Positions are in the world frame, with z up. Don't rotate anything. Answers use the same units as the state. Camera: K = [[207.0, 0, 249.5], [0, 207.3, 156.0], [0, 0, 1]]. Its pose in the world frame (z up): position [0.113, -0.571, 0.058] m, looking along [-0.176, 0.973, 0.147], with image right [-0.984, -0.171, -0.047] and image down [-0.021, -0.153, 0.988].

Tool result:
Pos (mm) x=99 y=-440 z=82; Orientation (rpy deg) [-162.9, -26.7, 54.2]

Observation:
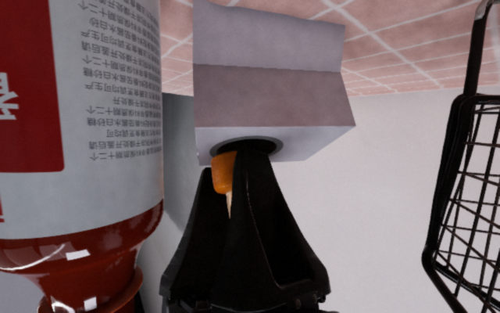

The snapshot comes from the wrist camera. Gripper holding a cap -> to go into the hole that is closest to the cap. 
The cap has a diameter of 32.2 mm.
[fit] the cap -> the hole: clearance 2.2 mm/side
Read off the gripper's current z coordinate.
82
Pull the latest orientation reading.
[-162.9, -26.7, 54.2]
